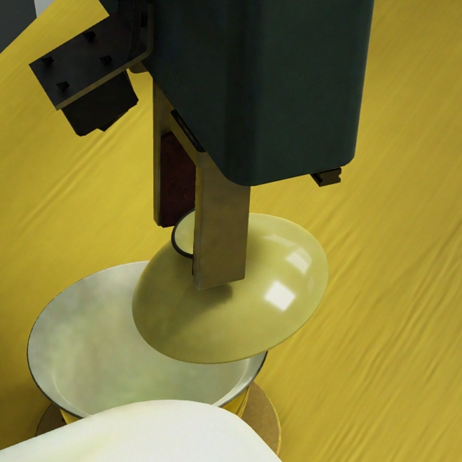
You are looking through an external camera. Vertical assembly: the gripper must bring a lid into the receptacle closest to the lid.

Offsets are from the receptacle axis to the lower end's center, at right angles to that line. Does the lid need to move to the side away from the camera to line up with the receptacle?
No
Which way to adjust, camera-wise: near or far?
Near.
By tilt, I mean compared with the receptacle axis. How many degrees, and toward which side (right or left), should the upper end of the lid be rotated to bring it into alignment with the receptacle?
11° to the right
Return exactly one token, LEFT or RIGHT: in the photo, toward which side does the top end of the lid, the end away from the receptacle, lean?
LEFT
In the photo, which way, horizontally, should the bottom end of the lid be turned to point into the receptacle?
Left
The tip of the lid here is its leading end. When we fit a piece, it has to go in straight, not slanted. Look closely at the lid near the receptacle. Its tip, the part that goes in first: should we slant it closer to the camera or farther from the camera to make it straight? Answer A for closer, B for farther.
A
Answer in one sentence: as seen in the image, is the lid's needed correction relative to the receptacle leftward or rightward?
Its needed correction is leftward.
